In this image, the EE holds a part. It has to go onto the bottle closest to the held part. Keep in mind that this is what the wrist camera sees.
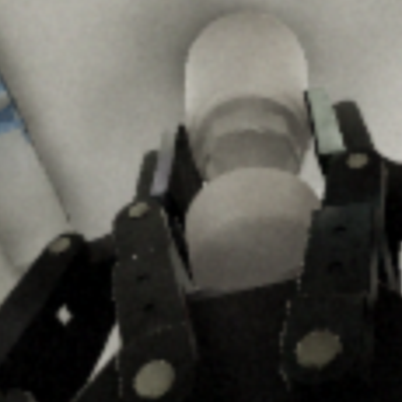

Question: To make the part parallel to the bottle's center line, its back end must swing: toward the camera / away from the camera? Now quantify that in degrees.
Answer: Toward, 4°
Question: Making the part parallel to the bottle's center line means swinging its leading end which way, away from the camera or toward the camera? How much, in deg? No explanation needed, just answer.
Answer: Away, 4°
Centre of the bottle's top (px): (251, 169)
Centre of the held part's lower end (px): (255, 227)
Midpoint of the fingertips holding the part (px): (250, 127)
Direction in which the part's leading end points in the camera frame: [0.00, -0.55, 0.83]
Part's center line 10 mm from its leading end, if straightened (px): (257, 255)
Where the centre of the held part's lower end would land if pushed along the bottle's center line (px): (250, 162)
